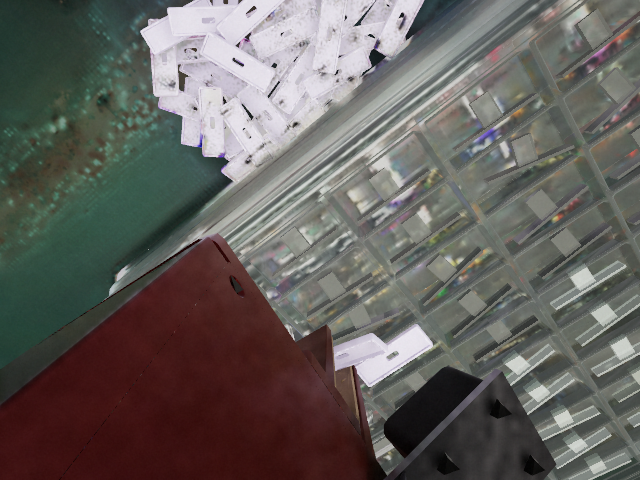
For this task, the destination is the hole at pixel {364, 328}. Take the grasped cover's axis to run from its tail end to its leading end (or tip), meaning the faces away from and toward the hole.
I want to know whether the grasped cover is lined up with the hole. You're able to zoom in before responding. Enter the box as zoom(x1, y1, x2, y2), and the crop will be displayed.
zoom(130, 150, 440, 460)
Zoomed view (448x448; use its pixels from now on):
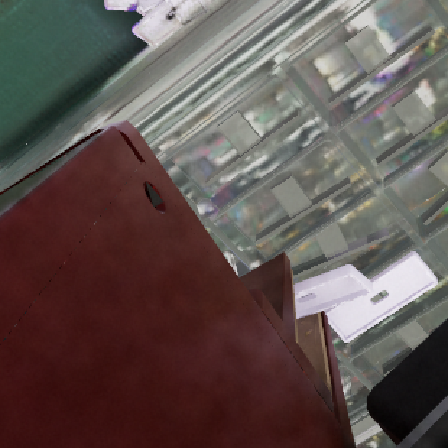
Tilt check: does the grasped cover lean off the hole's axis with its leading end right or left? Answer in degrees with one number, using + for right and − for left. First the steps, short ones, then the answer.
Leading end at (306, 292)
10 mm back along its center line: (306, 326)
If it were straight, that would be at (310, 317)
The difference has a component of 5.8 px left
At about 3.81 px/mm, that's 5.8 / 3.81 = 1.5 mm
Its tail end leans asin(1.5 / 10) = 9° that way, so its leading end points right
Final answer: 9
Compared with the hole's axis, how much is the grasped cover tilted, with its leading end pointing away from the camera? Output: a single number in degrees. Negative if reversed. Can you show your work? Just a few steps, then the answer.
Leading end at (306, 292)
10 mm back along its center line: (306, 326)
If it were straight, that would be at (310, 317)
The difference has a component of 10.3 px away from the camera
At about 3.01 px/mm, that's 10.3 / 3.01 = 3.4 mm
Its tail end leans asin(3.4 / 10) = 20° that way, so its leading end points toward the camera
Final answer: -20
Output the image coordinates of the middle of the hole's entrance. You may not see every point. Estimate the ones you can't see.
(339, 258)
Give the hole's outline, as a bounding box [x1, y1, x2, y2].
[262, 195, 415, 315]
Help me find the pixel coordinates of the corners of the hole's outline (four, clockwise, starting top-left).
(262, 272), (376, 195), (415, 243), (304, 315)
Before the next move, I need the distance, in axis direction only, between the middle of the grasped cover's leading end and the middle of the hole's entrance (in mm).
14.4 mm
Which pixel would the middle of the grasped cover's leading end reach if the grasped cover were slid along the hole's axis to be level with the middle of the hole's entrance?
(301, 261)
